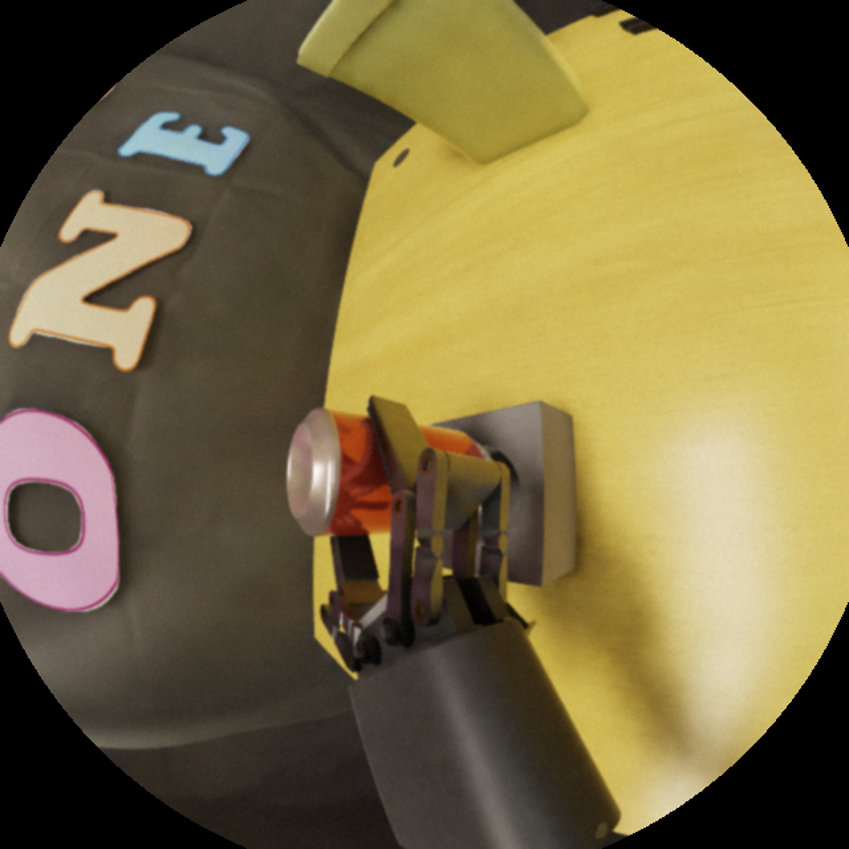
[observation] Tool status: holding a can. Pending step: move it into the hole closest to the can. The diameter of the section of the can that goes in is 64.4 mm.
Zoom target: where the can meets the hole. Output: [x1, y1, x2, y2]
[250, 320, 650, 720]
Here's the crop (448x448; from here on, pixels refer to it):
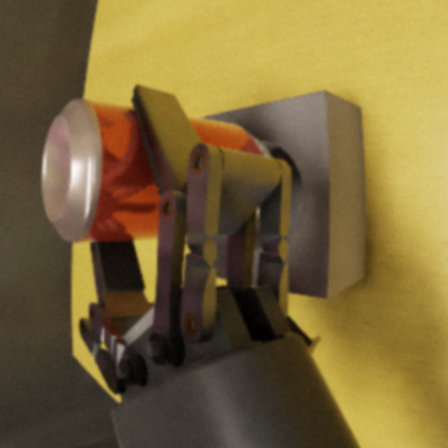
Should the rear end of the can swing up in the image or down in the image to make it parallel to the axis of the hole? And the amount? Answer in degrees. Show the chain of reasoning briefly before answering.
Leading end at (242, 178)
50 mm back along its center line: (175, 176)
If it were straight, that would be at (178, 175)
The difference has a component of 0.8 px down in the image
At about 1.91 px/mm, that's 0.8 / 1.91 = 0.4 mm
Its rear end leans asin(0.4 / 50) = 0° that way
=> 0 degrees
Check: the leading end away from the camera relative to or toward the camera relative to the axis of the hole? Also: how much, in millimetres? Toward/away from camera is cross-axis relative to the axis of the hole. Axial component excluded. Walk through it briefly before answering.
Leading end at (242, 178), hole at (255, 196)
Gap along the axis ≈ 3.9 mm
Pushed straight in, it lands at (246, 178)
Its miss has a component of 9.7 px away from the camera
Scale that way ≈ 1.26 px/mm
Offset = 9.7 / 1.26 = 7.7 mm
=> away, 7.7 mm
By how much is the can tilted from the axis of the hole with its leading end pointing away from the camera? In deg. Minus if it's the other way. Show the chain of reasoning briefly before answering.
If it were straight, the can would be seen about 41° from end-on
It's seen about 44° from end-on
Its rear end leans 44 - 41 = 3° away from the camera, so its leading end points toward the camera
=> -3
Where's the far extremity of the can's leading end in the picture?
(213, 178)
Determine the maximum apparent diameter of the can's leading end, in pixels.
86 px
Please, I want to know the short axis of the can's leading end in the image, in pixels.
62 px
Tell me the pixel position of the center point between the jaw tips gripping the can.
(123, 142)
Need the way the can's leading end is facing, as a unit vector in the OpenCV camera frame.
[0.79, 0.14, 0.60]
